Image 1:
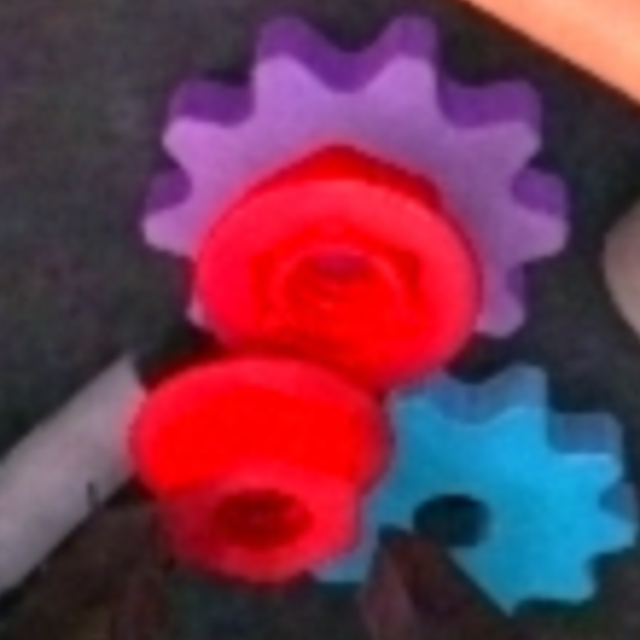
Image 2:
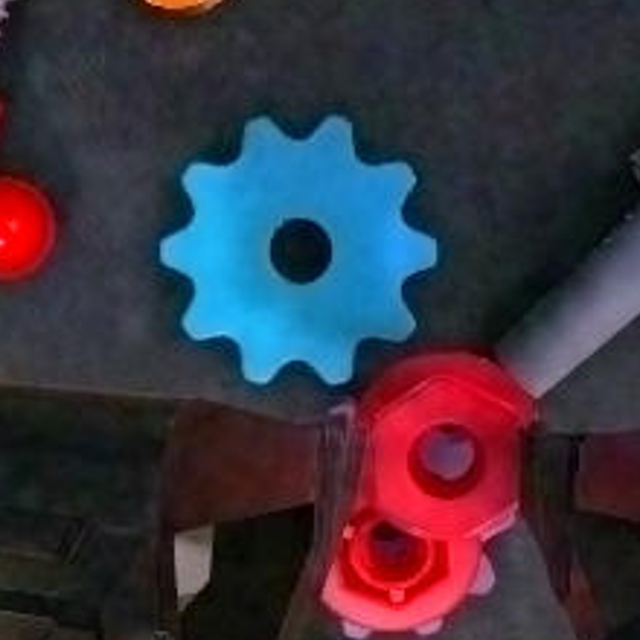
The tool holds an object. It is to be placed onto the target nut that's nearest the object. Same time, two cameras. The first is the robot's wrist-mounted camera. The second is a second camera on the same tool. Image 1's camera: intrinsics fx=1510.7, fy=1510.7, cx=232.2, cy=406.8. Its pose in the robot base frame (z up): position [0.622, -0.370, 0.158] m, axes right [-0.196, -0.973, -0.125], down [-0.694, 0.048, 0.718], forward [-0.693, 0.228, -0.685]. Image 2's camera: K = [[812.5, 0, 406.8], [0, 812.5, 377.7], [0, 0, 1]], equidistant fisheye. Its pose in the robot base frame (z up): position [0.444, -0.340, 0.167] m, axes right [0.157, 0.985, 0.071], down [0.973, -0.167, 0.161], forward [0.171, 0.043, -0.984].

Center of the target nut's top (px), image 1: (337, 297)
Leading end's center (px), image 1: (261, 441)
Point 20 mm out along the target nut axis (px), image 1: (323, 416)
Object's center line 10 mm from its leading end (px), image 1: (261, 503)
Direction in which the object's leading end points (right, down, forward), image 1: [0.02, -0.76, 0.65]
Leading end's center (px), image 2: (445, 447)
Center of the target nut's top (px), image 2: (392, 552)
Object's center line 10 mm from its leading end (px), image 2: (446, 458)
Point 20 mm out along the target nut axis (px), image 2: (399, 596)
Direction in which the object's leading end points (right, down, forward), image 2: [0.04, -0.10, 0.99]
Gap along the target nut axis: 0.45 cm
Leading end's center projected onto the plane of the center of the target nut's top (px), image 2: (442, 441)
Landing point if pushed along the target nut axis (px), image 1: (265, 416)
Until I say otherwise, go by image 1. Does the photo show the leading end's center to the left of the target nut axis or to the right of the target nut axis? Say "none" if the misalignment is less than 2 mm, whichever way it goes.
Left
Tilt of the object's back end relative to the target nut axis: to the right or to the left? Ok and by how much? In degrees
Right, 6°
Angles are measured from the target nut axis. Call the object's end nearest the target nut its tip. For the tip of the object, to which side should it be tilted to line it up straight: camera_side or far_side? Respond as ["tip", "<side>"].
["tip", "far_side"]
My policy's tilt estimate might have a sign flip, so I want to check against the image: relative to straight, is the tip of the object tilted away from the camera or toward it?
The tip is tilted toward the camera.
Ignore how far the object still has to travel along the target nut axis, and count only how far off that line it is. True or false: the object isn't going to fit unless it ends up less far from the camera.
True
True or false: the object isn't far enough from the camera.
False
